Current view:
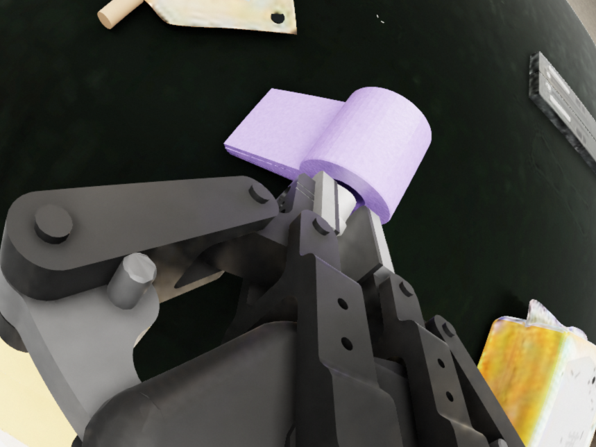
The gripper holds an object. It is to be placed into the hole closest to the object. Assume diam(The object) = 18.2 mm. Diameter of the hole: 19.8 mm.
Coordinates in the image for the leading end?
(340, 193)

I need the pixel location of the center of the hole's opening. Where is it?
(343, 194)

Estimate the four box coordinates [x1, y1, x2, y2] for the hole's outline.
[321, 178, 365, 210]

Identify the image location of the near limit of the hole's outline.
(349, 185)

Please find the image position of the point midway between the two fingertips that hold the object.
(332, 220)

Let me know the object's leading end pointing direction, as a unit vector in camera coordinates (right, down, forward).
[0.50, -0.78, 0.37]

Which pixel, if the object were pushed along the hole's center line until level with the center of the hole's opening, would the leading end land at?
(340, 191)

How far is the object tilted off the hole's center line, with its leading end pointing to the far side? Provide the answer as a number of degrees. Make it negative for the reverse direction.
-2

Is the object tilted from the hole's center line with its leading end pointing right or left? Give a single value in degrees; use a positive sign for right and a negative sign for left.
-1

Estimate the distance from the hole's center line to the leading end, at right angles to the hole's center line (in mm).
1.7
